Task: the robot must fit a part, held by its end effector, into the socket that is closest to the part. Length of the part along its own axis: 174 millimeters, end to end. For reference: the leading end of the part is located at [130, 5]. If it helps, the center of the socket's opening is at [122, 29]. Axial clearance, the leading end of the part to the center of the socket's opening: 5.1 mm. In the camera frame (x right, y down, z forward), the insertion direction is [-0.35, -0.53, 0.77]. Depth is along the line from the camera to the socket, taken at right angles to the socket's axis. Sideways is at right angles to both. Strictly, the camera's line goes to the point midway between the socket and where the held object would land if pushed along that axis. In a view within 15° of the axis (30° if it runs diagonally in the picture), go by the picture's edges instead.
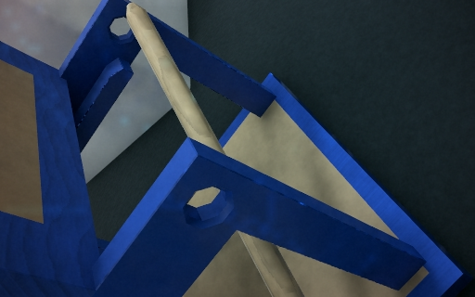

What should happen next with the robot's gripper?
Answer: Tilt the part's back end 27° towards the camera, pivoting on its leading end. Shift the part 7.9 mm left and 9.3 mm away from the camera. Then push it straight in.
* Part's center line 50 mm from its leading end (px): [181, 99]
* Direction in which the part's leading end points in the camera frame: [-0.45, -0.80, 0.40]
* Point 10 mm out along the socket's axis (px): [126, 38]
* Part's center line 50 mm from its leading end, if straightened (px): [160, 53]
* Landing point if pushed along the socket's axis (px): [128, 1]
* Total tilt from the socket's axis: 27°
